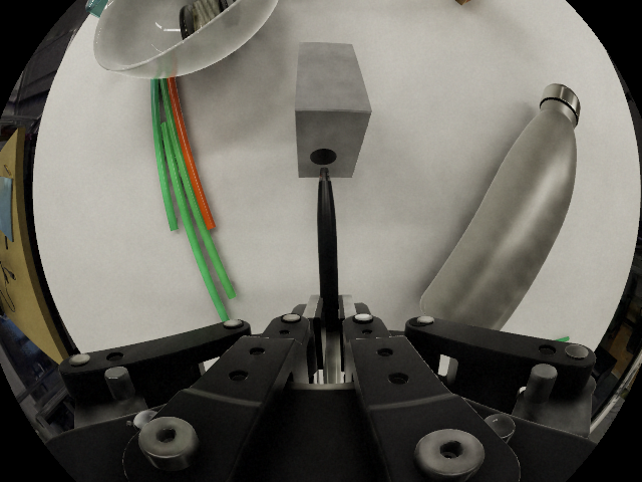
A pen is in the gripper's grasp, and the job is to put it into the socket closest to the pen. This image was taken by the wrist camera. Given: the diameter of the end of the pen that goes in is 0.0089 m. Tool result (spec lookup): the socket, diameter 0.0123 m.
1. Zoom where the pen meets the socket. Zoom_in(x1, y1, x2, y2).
zoom_in(280, 130, 390, 240)
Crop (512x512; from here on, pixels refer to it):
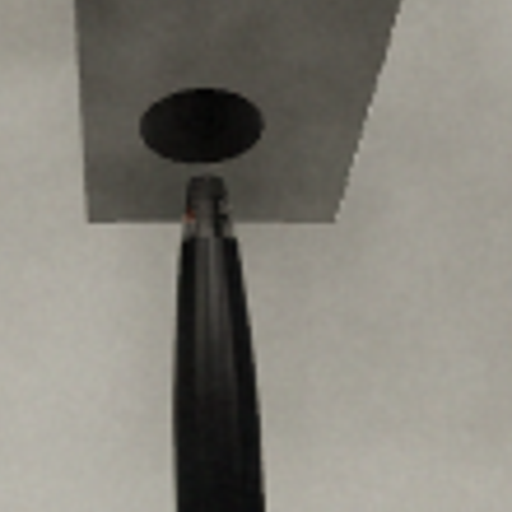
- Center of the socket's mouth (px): [201, 127]
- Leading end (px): [206, 176]
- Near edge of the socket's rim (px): [199, 88]
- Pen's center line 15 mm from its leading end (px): [212, 323]
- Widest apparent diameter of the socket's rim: 124 px
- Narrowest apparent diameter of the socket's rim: 75 px
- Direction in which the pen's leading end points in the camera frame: [-0.04, -1.00, -0.06]
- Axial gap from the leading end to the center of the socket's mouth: 3 mm
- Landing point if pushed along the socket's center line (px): [204, 151]

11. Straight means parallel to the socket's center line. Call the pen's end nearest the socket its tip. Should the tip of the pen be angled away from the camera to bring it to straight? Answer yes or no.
yes

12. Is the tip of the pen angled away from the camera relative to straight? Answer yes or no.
no

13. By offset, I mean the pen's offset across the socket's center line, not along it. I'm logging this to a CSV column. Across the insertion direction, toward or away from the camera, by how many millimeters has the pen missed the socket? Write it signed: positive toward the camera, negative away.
-4

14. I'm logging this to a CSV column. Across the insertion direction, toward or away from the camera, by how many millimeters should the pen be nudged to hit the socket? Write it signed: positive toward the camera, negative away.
4
